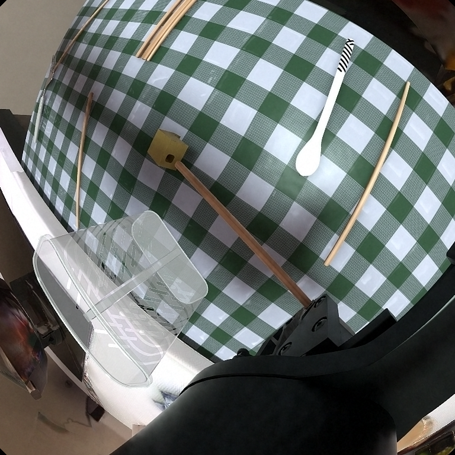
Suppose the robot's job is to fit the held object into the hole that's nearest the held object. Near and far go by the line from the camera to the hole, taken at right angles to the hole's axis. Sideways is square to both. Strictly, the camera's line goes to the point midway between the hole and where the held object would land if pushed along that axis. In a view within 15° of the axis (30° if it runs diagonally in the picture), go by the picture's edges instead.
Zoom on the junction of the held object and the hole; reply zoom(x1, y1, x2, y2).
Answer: zoom(130, 120, 230, 220)
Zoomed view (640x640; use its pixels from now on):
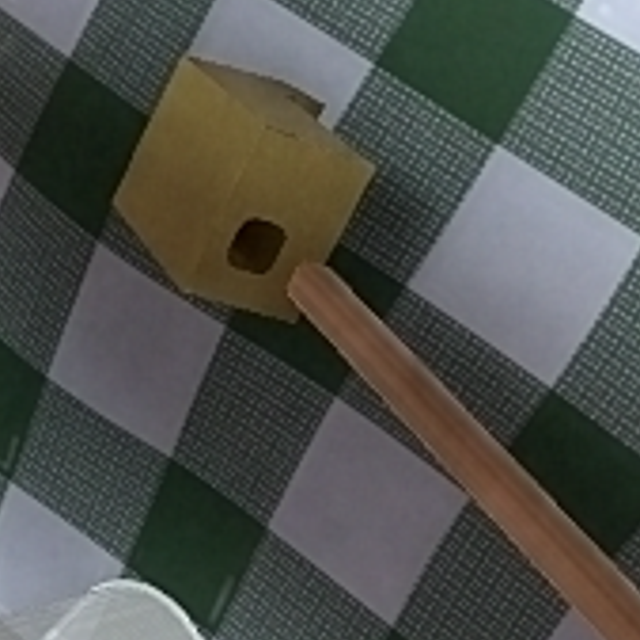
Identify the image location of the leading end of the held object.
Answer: (304, 277)
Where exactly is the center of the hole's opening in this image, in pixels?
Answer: (256, 246)
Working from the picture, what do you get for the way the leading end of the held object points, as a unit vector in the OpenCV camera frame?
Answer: [-0.63, -0.69, 0.36]
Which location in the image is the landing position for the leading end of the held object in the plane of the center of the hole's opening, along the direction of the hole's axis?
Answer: (252, 222)
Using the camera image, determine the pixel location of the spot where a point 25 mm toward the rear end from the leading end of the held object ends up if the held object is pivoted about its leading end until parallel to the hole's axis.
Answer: (380, 355)
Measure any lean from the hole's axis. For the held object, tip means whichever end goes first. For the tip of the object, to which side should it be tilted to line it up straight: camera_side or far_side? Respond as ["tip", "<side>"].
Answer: ["tip", "far_side"]
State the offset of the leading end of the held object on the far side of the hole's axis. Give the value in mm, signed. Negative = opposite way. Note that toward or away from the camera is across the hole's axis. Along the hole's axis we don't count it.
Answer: -3.8
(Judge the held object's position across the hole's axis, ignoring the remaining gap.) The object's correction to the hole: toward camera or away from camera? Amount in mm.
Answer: Away from camera, 3.8 mm.
